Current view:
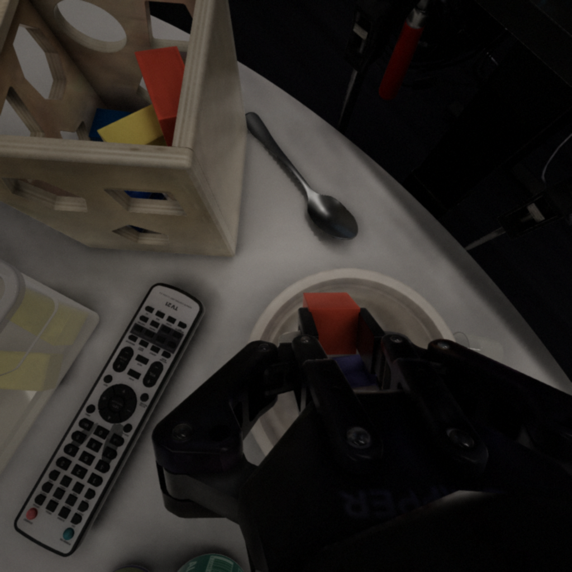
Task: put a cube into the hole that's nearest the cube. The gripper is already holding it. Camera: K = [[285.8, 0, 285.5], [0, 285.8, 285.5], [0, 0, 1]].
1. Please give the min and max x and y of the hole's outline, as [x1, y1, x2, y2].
[321, 355, 380, 388]
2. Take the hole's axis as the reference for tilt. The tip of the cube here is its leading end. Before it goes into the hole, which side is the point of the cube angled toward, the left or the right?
It's angled toward the left.
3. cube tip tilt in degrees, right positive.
-4
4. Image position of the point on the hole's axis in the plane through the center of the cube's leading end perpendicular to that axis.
(348,343)
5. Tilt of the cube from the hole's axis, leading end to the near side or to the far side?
Near side
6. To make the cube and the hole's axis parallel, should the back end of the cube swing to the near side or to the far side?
Near side
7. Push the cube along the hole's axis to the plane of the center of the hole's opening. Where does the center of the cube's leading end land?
(328,369)
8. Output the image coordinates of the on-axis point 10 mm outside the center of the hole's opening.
(348,357)
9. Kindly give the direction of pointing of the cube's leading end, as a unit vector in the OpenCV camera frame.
[-0.01, 0.96, 0.27]
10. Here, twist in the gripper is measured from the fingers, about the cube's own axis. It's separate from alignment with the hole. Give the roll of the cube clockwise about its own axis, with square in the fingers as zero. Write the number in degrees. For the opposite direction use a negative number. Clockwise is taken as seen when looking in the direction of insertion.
-1
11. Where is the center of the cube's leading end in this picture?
(327,343)
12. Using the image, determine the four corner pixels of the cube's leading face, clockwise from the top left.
(301,333), (343,333), (356,354), (307,355)
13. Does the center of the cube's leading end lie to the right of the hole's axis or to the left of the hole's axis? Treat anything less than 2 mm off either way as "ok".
Left
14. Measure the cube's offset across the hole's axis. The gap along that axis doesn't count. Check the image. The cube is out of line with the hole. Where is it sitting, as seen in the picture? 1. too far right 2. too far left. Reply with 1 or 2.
2
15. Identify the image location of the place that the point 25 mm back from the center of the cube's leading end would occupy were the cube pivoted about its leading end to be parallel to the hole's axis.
(325,307)
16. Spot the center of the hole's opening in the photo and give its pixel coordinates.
(348,370)
